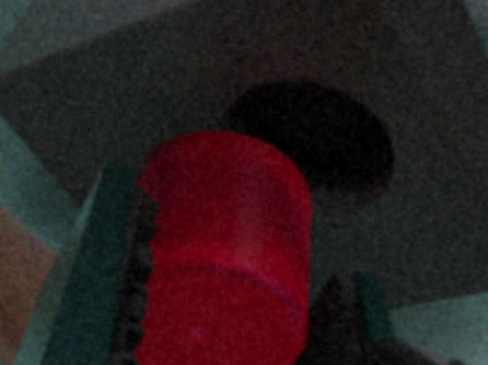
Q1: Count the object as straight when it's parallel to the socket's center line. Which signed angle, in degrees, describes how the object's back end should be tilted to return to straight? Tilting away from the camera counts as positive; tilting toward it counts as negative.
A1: +5°
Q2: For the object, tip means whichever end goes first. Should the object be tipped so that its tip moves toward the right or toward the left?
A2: Its tip should move toward the right.
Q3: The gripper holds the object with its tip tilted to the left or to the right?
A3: The tip is tilted to the left.
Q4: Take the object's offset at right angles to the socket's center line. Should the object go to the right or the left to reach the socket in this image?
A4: The right
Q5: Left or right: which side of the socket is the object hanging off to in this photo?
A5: left
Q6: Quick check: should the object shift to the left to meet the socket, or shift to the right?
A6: It should shift to the right.
